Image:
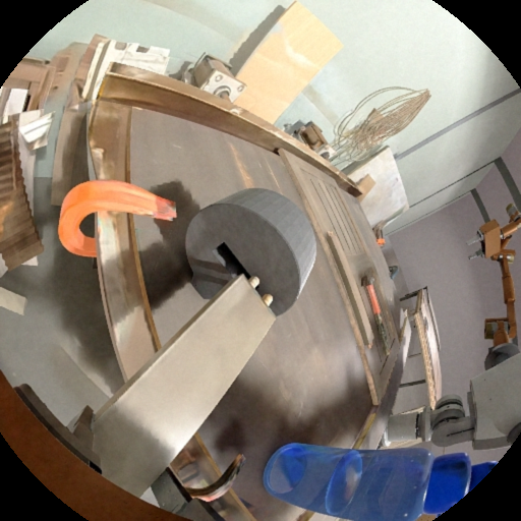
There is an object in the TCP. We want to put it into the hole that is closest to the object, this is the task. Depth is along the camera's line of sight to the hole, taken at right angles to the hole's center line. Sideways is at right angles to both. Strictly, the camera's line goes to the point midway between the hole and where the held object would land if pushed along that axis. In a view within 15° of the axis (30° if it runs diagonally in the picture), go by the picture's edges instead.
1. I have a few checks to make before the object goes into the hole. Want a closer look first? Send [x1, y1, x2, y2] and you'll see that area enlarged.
[50, 210, 310, 470]
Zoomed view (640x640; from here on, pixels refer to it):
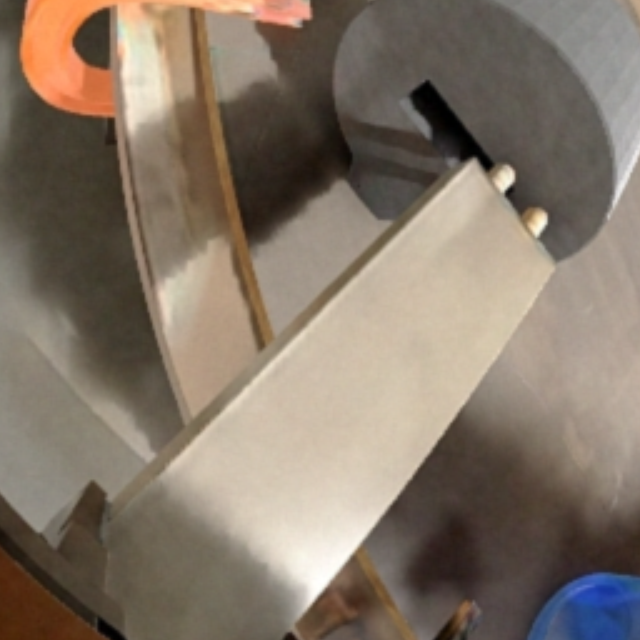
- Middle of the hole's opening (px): (455, 145)
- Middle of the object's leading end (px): (522, 193)
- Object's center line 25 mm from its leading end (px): (485, 238)
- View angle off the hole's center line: 48 deg
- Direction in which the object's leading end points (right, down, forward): [0.47, -0.48, 0.74]
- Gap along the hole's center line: 2 mm
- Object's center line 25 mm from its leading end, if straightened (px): (488, 239)
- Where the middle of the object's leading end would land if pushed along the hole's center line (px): (525, 189)
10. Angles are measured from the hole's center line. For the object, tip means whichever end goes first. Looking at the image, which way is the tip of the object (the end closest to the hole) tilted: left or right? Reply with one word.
right
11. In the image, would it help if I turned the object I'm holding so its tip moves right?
No
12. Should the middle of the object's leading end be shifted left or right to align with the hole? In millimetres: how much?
Left, 29 mm
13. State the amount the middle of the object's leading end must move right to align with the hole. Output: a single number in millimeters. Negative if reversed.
-29
